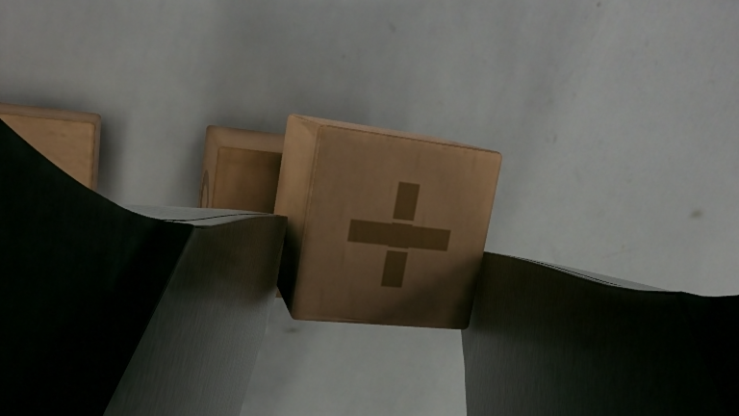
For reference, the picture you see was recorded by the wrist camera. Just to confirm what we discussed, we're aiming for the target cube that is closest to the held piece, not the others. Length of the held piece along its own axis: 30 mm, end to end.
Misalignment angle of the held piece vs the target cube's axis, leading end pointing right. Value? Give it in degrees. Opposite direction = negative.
2

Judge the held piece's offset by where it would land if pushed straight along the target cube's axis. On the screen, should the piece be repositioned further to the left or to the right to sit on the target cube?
It should be repositioned further to the left.

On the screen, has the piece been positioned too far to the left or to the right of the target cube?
It has been positioned too far to the right.

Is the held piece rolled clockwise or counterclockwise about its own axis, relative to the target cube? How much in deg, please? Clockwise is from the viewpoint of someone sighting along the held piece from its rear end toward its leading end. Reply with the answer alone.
Clockwise, 1 degree

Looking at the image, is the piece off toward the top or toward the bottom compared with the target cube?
It's off toward the top of the image.

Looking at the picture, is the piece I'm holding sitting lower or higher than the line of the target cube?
higher

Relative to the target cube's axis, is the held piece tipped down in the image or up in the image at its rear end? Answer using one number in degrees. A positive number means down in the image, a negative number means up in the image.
-4
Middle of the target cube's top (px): [286, 229]
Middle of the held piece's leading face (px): [351, 199]
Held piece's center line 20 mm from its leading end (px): [381, 221]
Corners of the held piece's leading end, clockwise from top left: [287, 112], [433, 136], [408, 277], [265, 265]
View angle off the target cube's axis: 20 degrees
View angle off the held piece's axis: 18 degrees
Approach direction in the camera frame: [-0.31, -0.26, 0.91]
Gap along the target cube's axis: 3.1 mm
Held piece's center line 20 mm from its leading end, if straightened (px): [385, 229]
